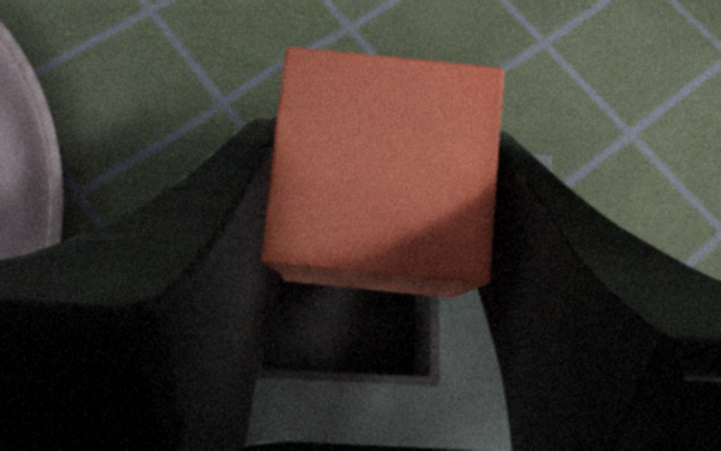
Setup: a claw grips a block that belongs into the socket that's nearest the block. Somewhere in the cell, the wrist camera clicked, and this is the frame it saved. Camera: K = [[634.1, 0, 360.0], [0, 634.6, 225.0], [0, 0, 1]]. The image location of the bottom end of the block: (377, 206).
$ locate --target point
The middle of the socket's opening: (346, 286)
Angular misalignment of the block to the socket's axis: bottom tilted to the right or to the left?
Right
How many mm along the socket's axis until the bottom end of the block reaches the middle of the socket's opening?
Unclear from nearly end-on: about 4 to 19 mm. A look from the side would help.
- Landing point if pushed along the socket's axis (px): (373, 218)
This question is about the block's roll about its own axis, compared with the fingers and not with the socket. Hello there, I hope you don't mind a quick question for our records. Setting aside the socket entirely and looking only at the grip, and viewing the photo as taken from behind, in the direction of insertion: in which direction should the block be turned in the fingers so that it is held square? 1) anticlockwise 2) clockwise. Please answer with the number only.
1
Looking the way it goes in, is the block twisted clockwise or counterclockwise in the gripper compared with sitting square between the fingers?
It's twisted clockwise in the gripper.
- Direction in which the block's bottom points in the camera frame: [-0.01, 0.17, 0.99]
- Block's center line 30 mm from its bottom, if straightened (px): (396, 142)
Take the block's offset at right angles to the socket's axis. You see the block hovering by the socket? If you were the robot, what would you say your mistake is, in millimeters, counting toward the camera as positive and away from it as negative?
-16 mm
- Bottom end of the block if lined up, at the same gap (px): (348, 277)
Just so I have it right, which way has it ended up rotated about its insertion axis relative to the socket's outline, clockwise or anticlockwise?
Clockwise
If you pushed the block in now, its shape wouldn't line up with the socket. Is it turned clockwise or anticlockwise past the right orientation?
It's turned clockwise past it.
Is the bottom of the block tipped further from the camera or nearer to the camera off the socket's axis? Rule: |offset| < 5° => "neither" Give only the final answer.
Further
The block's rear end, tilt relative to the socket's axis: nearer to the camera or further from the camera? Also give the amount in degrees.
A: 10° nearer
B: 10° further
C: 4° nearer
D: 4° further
A
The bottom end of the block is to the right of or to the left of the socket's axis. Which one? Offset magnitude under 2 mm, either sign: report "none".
none
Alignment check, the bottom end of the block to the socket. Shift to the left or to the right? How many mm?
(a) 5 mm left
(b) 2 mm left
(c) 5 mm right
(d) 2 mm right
b
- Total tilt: 10°
